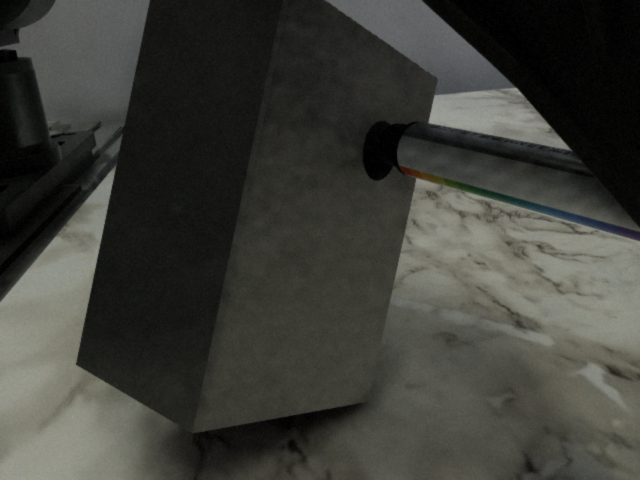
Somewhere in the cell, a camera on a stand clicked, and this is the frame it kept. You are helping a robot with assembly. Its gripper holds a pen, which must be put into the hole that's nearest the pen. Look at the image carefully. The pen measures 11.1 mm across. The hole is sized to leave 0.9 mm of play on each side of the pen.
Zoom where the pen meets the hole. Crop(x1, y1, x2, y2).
crop(320, 30, 620, 330)
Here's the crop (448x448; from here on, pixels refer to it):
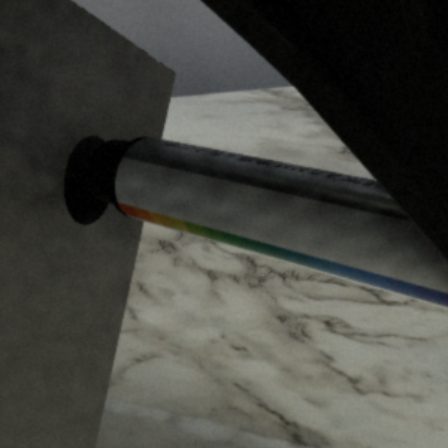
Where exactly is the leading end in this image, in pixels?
(108, 170)
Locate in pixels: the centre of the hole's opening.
(90, 180)
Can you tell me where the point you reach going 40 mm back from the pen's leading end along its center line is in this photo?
(351, 228)
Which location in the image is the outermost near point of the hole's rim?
(64, 178)
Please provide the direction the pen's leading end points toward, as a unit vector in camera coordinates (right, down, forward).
[-0.56, -0.28, 0.78]
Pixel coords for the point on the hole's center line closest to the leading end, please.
(110, 182)
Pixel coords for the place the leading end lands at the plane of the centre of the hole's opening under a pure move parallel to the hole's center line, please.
(88, 168)
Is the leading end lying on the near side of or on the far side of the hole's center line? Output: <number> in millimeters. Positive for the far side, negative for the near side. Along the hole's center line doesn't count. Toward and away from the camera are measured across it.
-0.7
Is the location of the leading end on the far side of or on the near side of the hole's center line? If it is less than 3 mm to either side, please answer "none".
none
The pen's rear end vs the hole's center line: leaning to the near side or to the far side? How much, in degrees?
Near side, 14.9°
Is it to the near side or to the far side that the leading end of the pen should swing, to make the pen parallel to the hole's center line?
Near side
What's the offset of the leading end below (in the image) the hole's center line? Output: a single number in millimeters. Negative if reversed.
-1.8
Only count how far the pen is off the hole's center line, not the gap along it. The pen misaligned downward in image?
No
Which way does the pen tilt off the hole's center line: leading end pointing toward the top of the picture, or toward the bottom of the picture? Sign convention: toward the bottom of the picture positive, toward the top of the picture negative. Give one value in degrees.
-5.5
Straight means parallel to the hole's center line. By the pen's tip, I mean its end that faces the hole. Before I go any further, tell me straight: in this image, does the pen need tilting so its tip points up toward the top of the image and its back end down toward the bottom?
No
